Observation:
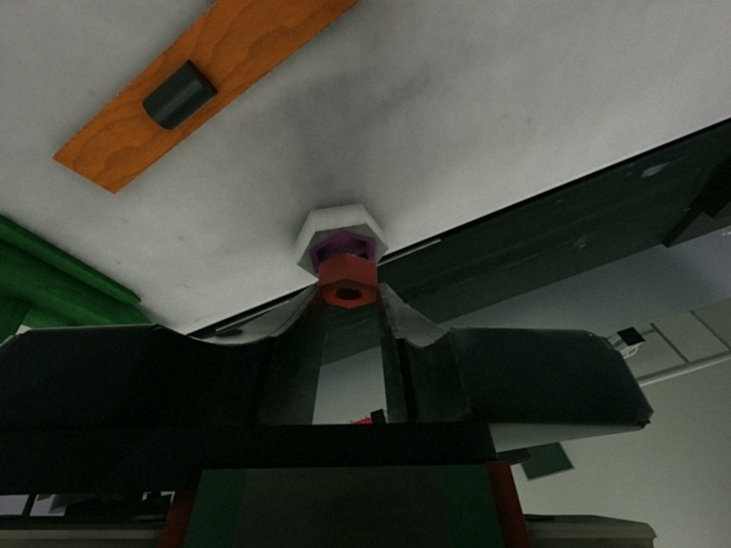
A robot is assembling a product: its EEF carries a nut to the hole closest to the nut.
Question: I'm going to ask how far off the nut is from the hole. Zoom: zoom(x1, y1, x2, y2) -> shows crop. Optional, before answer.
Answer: zoom(290, 210, 400, 320)
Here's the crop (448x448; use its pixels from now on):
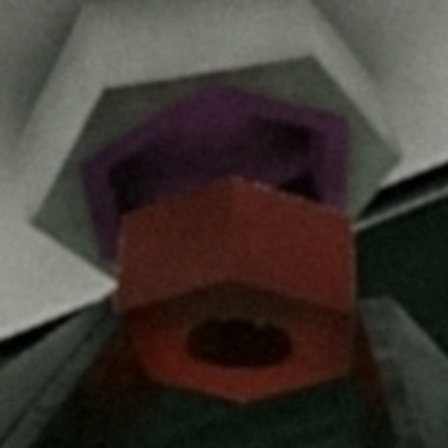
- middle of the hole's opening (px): (220, 191)
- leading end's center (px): (240, 249)
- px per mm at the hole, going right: 7.5
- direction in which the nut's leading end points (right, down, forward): [0.00, -0.85, 0.52]
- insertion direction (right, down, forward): [-0.23, -0.78, 0.58]
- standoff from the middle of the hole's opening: 11 mm
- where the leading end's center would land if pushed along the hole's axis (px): (225, 188)
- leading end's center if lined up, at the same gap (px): (235, 252)
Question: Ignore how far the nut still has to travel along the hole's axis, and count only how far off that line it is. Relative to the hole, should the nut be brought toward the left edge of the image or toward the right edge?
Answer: It should be brought toward the left edge.
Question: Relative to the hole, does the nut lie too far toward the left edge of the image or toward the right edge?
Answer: It lies too far toward the right edge.
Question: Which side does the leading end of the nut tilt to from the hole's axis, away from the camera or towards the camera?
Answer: towards
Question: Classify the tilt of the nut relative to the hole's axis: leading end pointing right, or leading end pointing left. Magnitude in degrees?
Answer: right, 14°
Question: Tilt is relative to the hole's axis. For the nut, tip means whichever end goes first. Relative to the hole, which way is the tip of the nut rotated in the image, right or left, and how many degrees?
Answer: Right, 14 degrees
